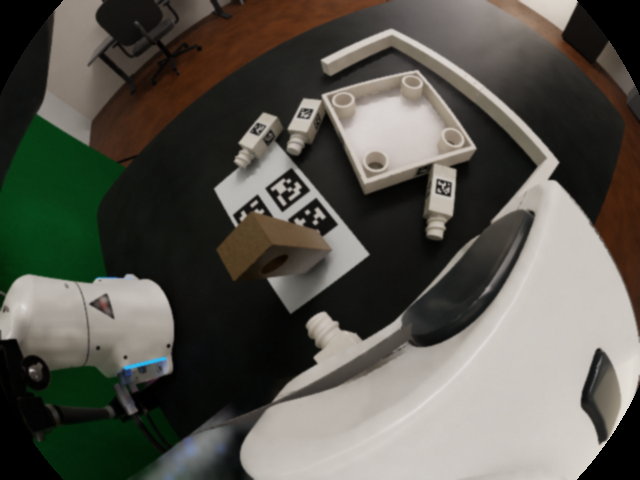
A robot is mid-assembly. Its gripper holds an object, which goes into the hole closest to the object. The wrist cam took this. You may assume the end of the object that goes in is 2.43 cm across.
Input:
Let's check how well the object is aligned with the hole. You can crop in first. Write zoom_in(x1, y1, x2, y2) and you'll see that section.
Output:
zoom_in(230, 190, 400, 360)
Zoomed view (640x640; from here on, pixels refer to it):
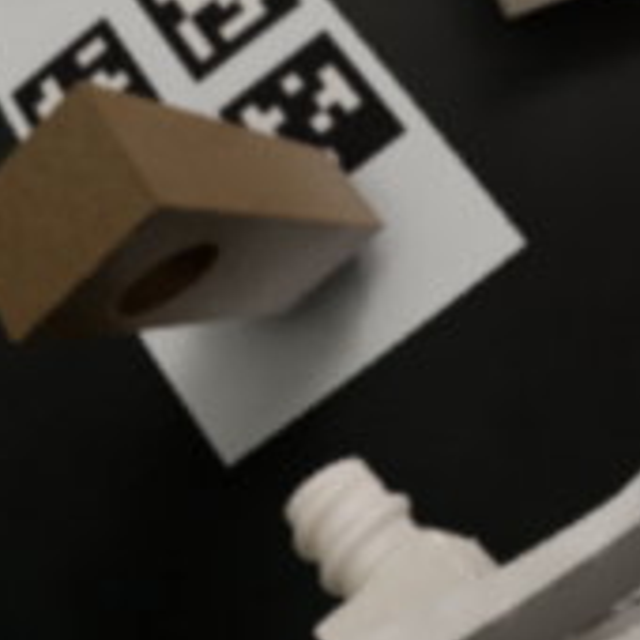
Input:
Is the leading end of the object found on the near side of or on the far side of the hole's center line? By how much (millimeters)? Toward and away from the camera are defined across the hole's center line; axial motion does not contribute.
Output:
Hard to tell from this view: somewhere between 1.0 mm to the near side and 11.0 mm to the far side. I'd look again from closer, or from another side.
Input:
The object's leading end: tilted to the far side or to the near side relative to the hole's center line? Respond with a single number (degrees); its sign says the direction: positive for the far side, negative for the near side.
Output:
20
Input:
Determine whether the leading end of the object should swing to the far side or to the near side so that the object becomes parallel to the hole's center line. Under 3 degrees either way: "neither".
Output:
near side
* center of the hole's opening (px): (167, 280)
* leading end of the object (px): (324, 489)
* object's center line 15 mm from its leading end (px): (366, 544)
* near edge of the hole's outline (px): (156, 264)
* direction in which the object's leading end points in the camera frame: [-0.57, -0.58, 0.58]
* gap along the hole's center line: 55.8 mm
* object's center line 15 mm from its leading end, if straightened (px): (366, 547)
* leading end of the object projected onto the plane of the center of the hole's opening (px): (176, 277)
